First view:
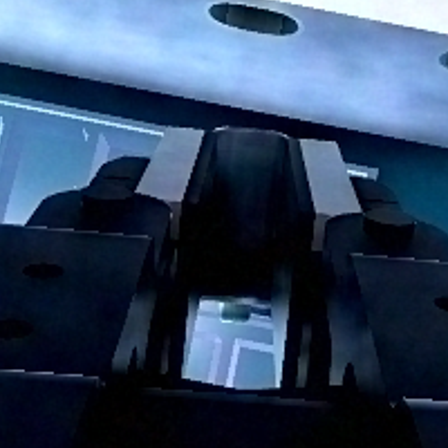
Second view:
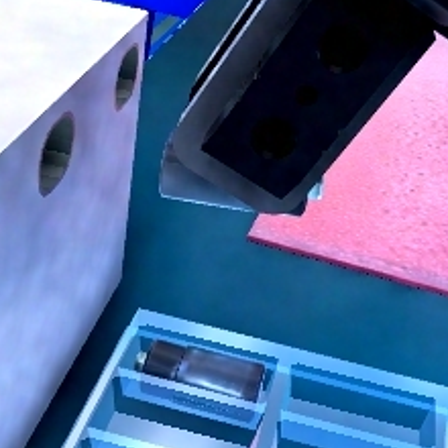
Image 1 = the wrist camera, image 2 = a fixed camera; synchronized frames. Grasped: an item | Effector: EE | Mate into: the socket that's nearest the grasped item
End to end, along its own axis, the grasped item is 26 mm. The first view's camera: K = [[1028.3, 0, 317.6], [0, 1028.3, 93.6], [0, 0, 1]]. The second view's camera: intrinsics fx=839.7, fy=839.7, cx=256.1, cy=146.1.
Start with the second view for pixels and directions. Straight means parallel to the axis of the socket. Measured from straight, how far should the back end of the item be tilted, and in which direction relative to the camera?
4°, toward the camera
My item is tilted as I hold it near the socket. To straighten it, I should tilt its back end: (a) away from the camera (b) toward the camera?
b
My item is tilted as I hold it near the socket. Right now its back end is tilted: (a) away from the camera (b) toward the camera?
a
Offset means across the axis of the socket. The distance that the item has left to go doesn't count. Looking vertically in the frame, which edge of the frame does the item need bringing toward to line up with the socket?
The bottom edge
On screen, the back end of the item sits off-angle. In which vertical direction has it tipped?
Up
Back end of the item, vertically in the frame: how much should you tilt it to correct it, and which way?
4°, down
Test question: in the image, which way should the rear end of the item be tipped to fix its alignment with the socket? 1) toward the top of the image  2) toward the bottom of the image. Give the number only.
2
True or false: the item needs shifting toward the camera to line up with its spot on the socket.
True
